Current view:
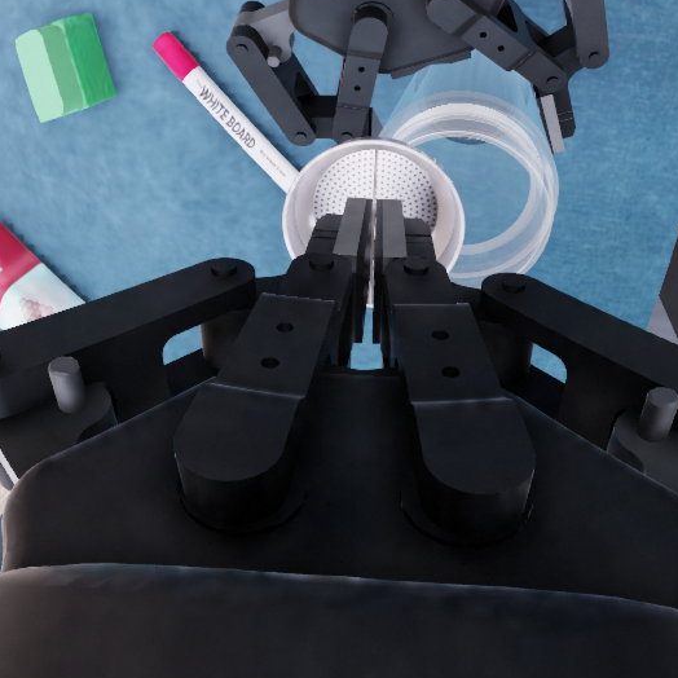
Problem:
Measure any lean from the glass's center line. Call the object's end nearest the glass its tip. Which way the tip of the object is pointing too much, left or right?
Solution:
It points too much to the left.
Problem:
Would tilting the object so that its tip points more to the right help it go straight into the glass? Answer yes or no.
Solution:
yes
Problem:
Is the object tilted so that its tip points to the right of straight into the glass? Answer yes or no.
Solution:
no
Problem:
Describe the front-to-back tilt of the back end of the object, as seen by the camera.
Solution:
Leaning toward the camera
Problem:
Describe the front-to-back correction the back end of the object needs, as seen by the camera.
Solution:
Leaning away from the camera
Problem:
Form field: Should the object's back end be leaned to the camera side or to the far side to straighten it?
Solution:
The back end should be leaned 6° to the far side.
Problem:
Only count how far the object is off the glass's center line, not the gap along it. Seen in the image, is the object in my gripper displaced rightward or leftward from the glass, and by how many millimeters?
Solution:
Leftward, 25.1 mm
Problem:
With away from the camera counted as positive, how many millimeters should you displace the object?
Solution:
1.9 mm
